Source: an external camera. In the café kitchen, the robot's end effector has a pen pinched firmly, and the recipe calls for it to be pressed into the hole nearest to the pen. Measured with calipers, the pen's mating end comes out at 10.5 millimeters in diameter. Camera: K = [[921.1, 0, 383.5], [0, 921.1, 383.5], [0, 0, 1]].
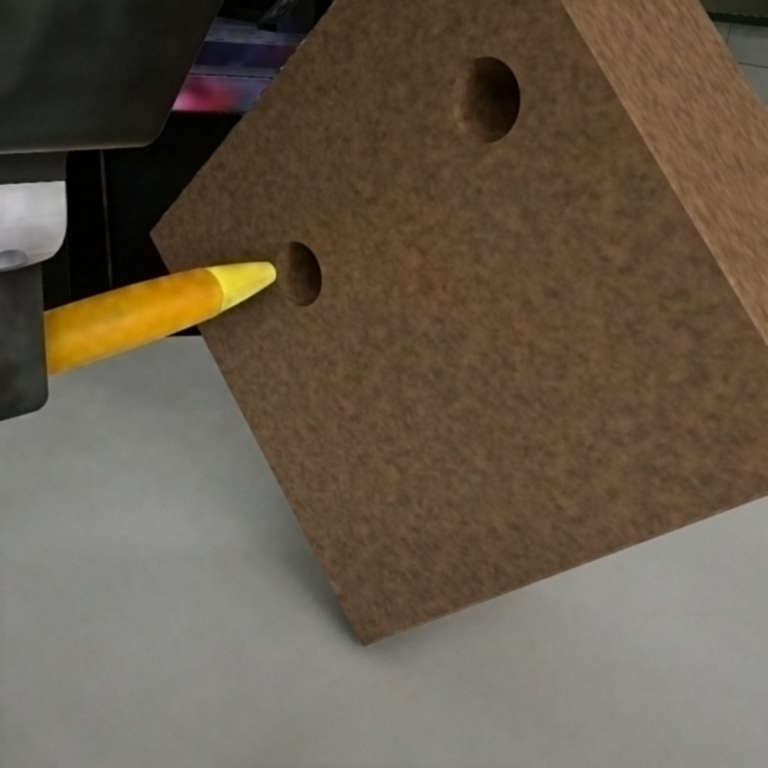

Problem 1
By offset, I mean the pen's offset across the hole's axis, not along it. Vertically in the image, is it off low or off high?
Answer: High

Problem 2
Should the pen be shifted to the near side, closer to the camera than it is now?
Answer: Yes

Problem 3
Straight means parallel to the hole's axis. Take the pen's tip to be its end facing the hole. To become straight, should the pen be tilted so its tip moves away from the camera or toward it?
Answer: It should be tilted so its tip moves away from the camera.

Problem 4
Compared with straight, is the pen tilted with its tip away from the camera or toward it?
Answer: It's tilted with its tip toward the camera.

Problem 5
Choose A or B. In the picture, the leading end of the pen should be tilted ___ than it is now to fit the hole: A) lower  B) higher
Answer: A

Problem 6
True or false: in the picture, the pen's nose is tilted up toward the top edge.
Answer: True
